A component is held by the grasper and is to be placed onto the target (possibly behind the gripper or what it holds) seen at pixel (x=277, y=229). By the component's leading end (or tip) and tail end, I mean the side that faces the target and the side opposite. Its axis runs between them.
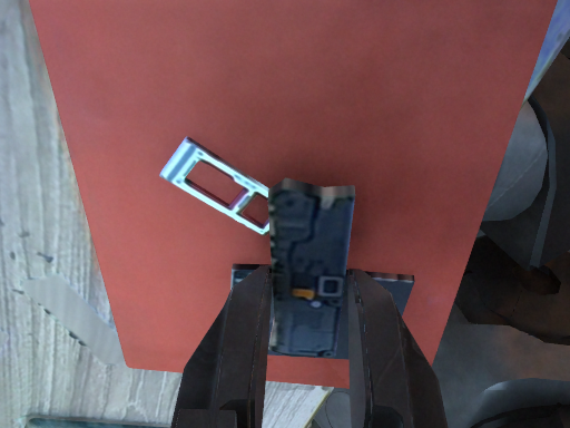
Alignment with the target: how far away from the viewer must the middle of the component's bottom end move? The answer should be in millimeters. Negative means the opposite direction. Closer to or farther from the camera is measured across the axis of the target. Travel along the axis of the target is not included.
-3

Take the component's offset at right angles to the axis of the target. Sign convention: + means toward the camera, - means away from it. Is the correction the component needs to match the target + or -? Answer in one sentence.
The correction is +.

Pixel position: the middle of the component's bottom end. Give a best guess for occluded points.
[306, 275]

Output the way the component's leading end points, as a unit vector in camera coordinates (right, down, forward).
[0.05, -0.64, 0.76]

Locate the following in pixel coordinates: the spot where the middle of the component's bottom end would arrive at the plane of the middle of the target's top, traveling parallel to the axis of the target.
[308, 240]
